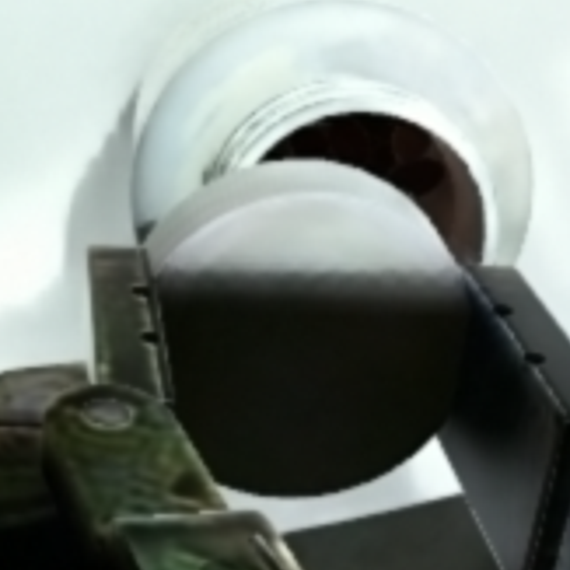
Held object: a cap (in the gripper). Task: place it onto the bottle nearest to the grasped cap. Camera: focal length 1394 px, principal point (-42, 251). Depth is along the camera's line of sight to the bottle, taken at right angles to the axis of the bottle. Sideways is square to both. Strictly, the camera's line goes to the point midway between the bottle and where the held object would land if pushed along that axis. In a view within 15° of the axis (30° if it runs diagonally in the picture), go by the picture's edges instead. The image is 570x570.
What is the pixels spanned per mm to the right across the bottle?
8.3
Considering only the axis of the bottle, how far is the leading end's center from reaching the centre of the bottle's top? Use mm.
7.1 mm
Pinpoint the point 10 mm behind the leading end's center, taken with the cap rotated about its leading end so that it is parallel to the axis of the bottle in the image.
(294, 337)
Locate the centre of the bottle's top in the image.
(356, 235)
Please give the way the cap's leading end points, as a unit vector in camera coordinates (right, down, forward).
[0.04, -0.40, 0.92]
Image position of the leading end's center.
(285, 313)
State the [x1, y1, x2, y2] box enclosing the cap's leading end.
[121, 160, 453, 454]
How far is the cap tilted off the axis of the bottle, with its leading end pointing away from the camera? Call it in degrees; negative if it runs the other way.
-11
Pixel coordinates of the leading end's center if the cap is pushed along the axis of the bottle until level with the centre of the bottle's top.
(279, 298)
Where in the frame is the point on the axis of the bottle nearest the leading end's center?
(365, 248)
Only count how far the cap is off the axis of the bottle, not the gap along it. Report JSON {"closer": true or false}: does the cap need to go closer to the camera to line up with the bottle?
{"closer": true}
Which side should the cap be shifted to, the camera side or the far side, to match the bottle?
The camera side, 2.9 mm.
